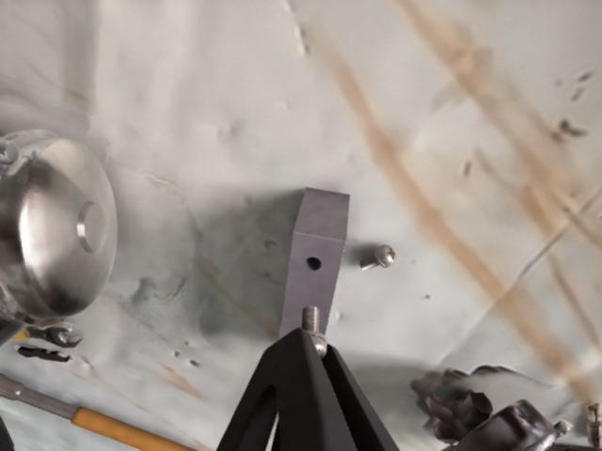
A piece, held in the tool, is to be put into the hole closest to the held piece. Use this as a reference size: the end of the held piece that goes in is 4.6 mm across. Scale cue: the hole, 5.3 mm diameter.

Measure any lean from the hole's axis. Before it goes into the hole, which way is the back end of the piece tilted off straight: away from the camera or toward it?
The back end is tilted 6.6° away from the camera.
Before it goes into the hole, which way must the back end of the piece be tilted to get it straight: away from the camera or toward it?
The back end must be tilted 6.6° toward the camera.
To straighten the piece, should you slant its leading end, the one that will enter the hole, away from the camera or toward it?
away
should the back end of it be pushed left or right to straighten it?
left
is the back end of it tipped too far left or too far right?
right
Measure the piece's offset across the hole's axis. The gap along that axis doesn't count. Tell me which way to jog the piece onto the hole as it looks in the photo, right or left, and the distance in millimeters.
Left, 1.8 millimeters
